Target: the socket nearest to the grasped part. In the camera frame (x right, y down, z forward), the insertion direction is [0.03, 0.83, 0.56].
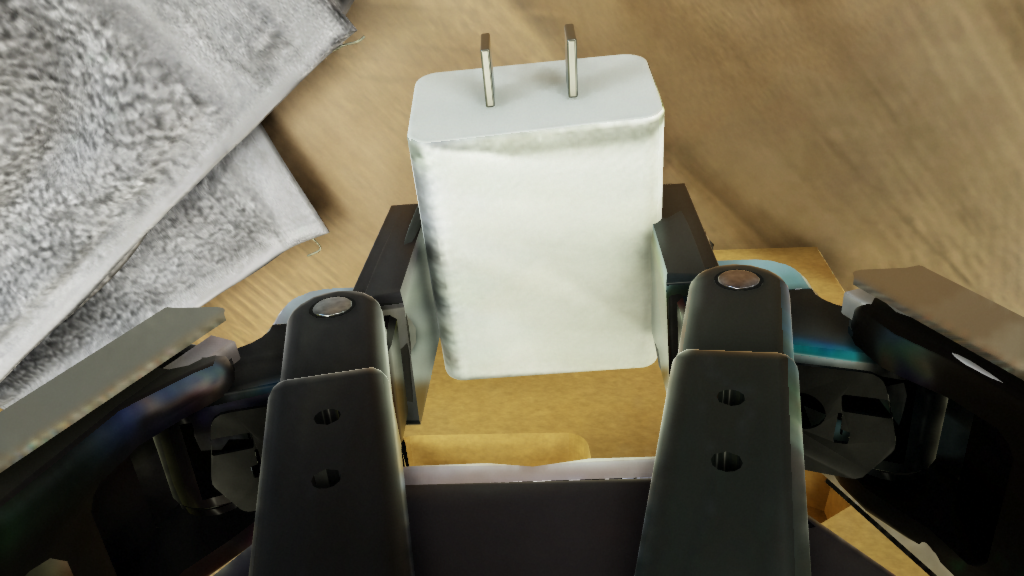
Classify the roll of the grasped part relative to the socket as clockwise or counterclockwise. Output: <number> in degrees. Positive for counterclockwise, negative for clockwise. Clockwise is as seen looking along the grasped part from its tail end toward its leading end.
-1

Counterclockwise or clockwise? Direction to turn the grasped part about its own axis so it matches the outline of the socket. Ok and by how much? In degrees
1° counterclockwise

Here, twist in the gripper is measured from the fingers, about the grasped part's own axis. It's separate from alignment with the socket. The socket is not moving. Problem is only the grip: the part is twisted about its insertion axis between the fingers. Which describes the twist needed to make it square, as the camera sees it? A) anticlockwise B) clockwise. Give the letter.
B

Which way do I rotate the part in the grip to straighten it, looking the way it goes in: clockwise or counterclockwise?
clockwise

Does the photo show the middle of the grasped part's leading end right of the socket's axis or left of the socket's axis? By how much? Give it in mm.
11.7 mm right

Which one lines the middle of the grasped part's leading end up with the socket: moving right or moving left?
Left

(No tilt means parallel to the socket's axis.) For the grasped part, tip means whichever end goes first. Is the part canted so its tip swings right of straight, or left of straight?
Right

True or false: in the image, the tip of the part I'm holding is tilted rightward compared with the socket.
True

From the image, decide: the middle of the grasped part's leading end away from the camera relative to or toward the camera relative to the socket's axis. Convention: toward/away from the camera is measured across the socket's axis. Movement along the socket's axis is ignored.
Away

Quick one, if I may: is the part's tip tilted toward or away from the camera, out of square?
Away
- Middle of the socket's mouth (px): (491, 481)
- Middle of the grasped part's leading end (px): (548, 333)
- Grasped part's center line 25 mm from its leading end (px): (539, 222)
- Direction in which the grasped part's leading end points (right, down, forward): [0.09, 0.78, 0.62]
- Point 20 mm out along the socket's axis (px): (486, 401)
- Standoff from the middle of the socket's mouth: 24.7 mm
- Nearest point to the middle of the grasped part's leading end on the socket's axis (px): (485, 381)
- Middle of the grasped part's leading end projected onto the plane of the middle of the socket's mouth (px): (549, 430)
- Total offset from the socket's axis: 17.7 mm
